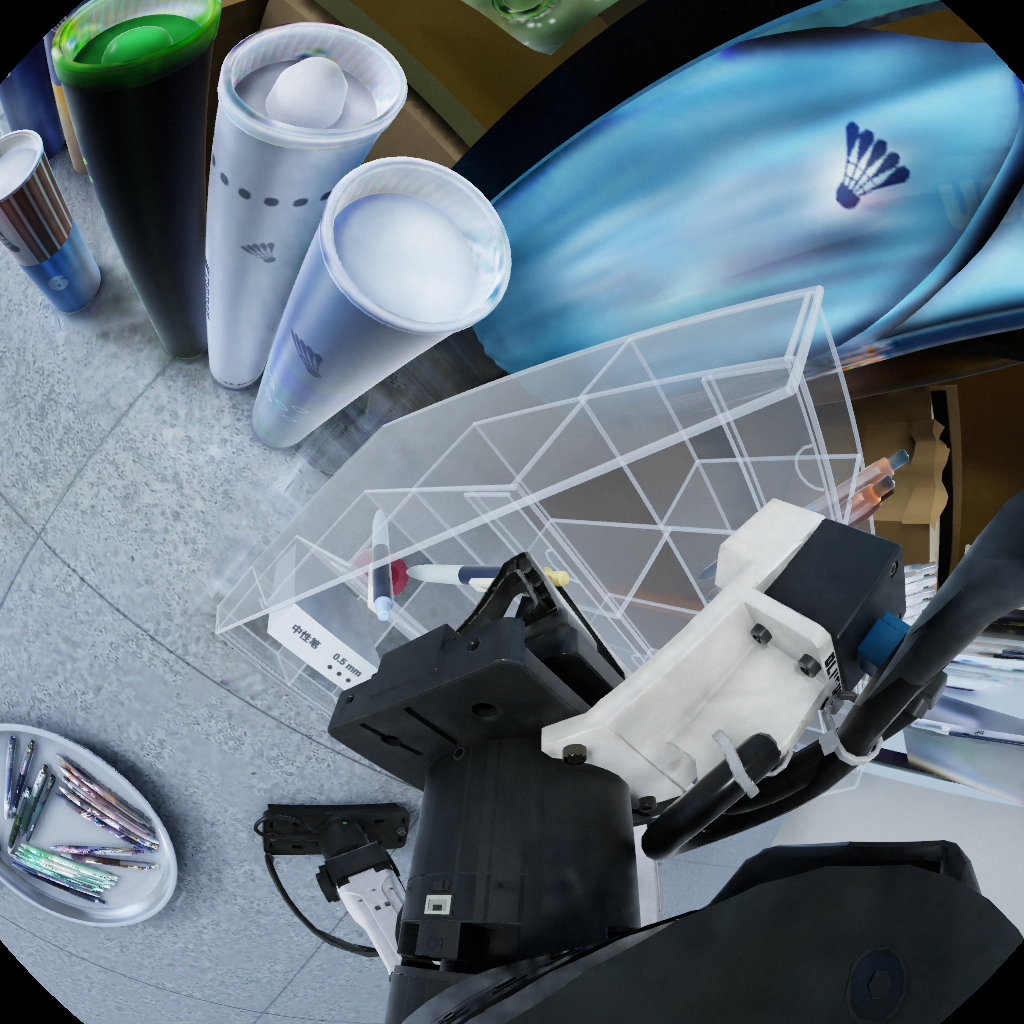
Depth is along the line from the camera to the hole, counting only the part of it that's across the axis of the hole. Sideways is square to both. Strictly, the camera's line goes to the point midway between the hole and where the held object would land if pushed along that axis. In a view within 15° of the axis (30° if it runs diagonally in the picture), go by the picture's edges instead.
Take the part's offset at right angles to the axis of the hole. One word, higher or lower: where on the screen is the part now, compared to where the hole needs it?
higher

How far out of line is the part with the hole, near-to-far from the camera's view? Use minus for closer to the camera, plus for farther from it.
+6.7 mm

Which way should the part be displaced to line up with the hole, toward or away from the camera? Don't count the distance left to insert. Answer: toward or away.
toward

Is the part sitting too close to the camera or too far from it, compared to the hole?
Too far

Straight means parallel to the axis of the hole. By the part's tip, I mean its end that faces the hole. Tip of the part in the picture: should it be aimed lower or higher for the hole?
higher

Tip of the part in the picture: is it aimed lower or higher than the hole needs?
lower
